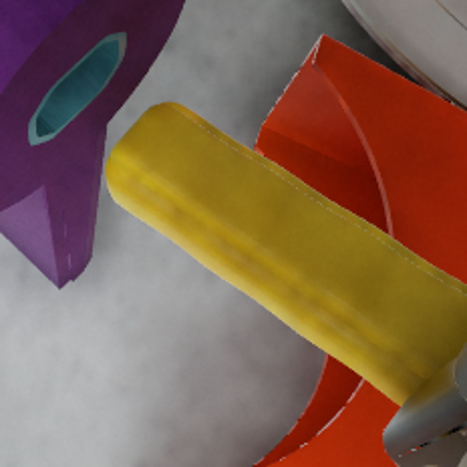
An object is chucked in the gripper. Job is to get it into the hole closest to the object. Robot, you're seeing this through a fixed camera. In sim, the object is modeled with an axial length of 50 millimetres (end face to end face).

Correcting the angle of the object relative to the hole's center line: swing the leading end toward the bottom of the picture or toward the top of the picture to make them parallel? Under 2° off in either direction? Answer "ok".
up

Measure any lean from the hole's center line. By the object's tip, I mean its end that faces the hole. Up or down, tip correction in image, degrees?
Up 6°

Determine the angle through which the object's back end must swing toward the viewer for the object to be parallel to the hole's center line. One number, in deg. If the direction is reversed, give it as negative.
-7

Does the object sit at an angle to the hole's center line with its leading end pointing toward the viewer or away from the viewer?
away

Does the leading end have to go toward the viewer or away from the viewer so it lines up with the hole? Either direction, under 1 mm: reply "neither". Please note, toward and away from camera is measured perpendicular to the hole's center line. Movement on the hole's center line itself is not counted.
toward

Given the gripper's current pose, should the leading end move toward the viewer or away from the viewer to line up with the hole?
toward
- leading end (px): (131, 141)
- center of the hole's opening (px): (78, 89)
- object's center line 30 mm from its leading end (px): (374, 305)
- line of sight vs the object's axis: 69°
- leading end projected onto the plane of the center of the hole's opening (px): (79, 96)
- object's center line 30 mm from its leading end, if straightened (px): (356, 333)
